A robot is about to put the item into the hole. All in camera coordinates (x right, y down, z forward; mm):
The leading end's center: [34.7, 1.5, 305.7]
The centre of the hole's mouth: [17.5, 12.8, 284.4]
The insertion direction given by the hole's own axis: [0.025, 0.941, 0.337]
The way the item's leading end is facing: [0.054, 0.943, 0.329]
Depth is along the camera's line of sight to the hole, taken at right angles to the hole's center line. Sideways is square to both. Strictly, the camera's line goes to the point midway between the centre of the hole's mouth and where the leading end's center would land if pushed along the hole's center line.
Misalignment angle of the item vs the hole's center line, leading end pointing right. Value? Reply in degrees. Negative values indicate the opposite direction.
2

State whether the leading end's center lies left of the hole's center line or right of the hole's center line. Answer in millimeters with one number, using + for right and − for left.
15

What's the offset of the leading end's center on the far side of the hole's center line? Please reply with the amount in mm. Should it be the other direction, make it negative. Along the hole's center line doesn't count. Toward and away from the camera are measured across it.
25
